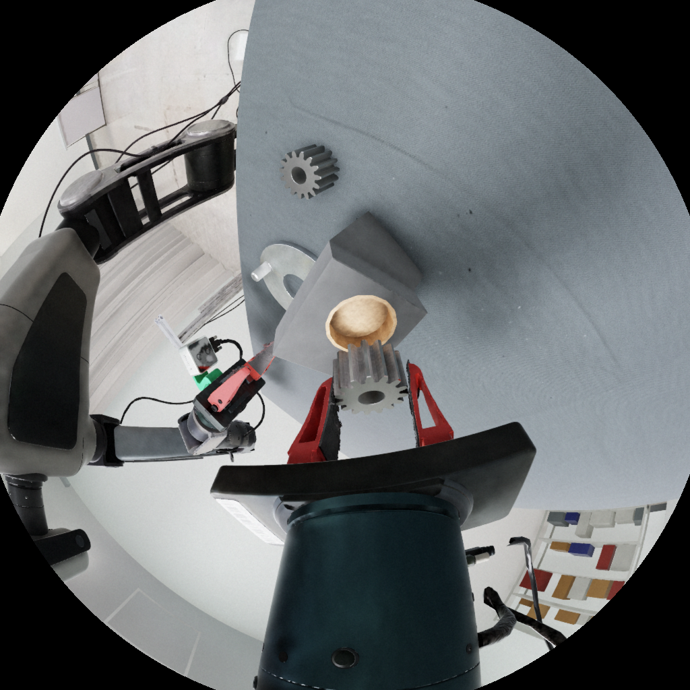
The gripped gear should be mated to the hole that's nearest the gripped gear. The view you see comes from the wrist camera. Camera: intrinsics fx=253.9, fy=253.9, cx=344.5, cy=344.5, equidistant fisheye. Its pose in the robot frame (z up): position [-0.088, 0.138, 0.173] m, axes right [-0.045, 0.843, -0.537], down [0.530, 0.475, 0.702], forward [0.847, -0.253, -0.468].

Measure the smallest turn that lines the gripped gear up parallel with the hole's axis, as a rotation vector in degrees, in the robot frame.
[-3, -5, 3]

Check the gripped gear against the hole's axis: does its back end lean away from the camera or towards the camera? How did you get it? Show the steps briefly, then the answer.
Leading end at x=366, y=362
20 mm back along its center line: x=370, y=389
If it were straight, that would be at x=372, y=387
The difference has a component of 1.8 px away from the camera
At about 1.05 px/mm, that's 1.8 / 1.05 = 1.7 mm
Its back end leans asin(1.7 / 20) = 5° that way, so its leading end points towards the camera
Final answer: Away

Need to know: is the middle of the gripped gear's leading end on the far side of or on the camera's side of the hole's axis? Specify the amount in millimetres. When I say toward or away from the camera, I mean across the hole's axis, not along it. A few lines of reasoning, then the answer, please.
Leading end at x=366, y=362, hole at x=361, y=326
Gap along the axis ≈ 26.6 mm
Pushed straight in, it lands at x=359, y=335
Its miss has a component of 8.2 px away from the camera
Scale that way ≈ 1.12 px/mm
Offset = 8.2 / 1.12 = 7.3 mm
Final answer: 7.3 mm to the far side

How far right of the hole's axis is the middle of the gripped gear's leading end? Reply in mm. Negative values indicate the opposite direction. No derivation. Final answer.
-2.8

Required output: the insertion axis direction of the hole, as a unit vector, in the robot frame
[0.28, -0.60, -0.75]

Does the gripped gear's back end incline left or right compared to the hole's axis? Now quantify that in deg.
5° left

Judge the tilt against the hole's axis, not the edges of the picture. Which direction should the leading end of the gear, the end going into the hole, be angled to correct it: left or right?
left

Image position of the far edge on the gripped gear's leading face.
x=371, y=380

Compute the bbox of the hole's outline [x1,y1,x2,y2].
[329, 298, 393, 350]

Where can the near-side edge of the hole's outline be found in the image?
x=354, y=299

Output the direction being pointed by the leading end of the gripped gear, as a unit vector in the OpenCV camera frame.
[-0.05, -0.74, 0.67]
